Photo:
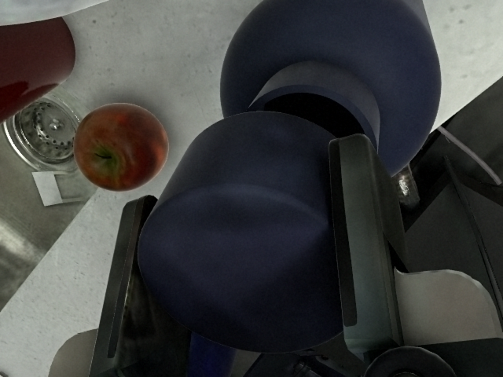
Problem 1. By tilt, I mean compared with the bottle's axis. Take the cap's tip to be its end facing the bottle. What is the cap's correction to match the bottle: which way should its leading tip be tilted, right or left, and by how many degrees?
Right, 5 degrees

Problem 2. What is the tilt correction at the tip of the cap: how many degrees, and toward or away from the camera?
4° away from the camera

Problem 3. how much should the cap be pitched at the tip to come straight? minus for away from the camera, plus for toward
-4°

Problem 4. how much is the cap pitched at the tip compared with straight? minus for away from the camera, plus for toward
+4°

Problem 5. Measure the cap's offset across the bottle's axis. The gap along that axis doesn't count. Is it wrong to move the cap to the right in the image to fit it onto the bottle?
No

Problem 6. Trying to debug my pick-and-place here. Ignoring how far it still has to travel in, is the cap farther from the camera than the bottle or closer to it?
Farther
